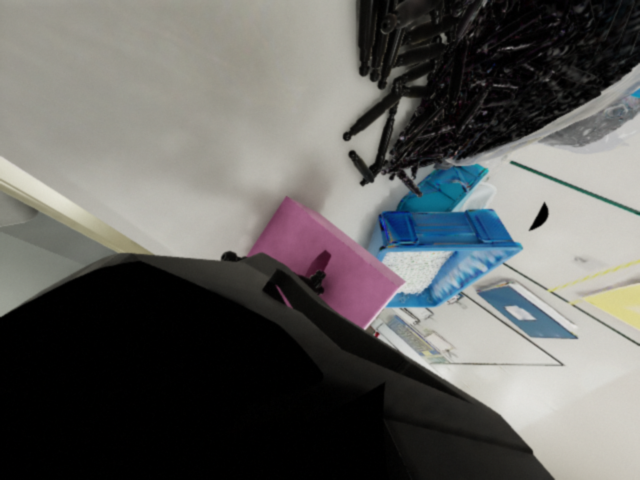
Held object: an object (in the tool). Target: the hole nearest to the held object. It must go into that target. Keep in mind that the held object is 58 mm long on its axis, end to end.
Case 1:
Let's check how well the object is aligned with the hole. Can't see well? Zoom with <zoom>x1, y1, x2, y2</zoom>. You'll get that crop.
<zoom>190, 190, 400, 400</zoom>
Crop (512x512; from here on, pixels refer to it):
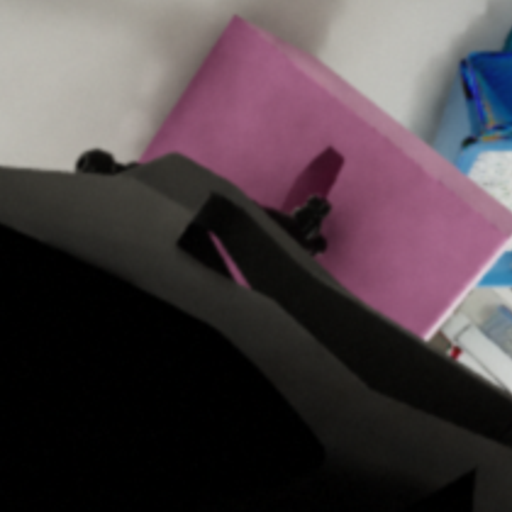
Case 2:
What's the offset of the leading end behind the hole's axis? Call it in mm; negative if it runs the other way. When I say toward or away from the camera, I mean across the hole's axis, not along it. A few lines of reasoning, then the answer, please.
Leading end at [319, 245], hole at [310, 188]
Gap along the axis ≈ 2.1 mm
Pushed straight in, it lands at [323, 244]
Its miss has a component of 7.3 px toward the viewer
Scale that way ≈ 3.79 px/mm
Offset = 7.3 / 3.79 = 1.9 mm
Answer: -1.9
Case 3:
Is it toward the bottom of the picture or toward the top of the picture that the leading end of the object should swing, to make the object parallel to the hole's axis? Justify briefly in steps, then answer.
Leading end at [319, 245]
50 mm back along its center line: [128, 179]
If it were straight, that would be at [163, 278]
The difference has a component of 102.5 px toward the top of the picture
At about 6.7 px/mm, that's 102.5 / 6.7 = 15.3 mm
Its back end leans asin(15.3 / 50) = 18° that way, so its leading end points toward the bottom of the picture
Answer: up
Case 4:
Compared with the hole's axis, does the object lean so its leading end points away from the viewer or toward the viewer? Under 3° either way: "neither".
toward
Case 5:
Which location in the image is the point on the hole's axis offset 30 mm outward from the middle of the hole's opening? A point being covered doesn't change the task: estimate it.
[237, 187]
